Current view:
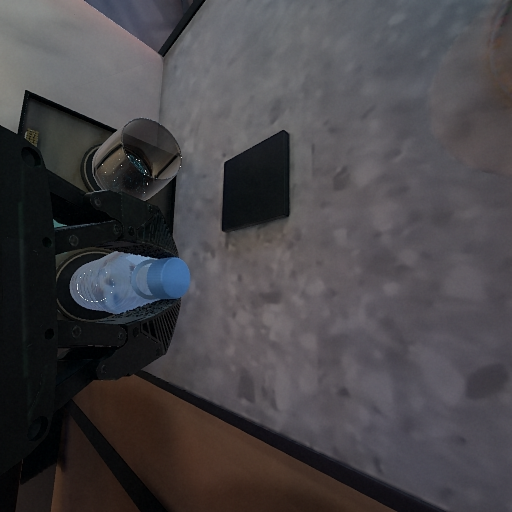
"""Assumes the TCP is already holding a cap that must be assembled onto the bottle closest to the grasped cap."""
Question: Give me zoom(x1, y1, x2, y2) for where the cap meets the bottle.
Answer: zoom(120, 230, 220, 330)
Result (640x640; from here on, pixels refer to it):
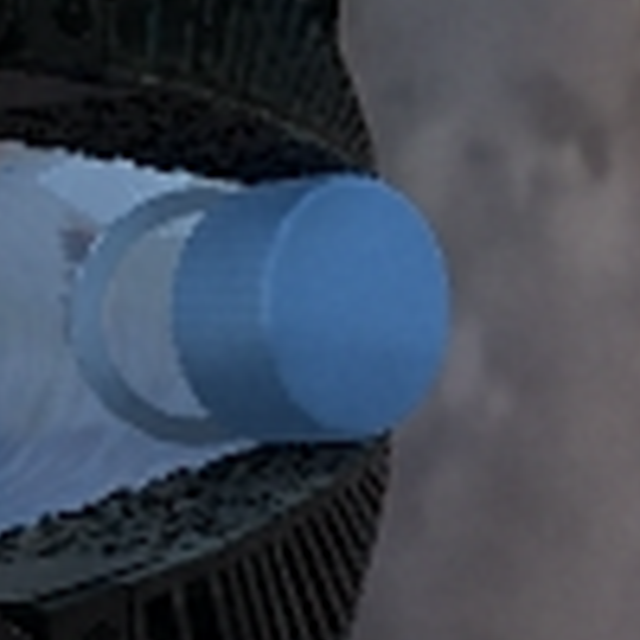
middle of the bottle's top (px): [245, 311]
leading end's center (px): [276, 312]
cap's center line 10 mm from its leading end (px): [340, 307]
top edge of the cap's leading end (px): [265, 183]
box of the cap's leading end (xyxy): [169, 183, 368, 443]
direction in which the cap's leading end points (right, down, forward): [-0.89, 0.10, 0.44]
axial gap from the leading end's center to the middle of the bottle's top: 7 mm
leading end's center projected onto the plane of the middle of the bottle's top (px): [248, 315]
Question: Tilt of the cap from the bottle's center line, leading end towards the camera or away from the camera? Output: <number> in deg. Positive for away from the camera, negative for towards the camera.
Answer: -17.5
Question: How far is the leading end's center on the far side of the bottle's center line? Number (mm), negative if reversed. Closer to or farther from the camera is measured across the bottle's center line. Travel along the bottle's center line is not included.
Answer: 0
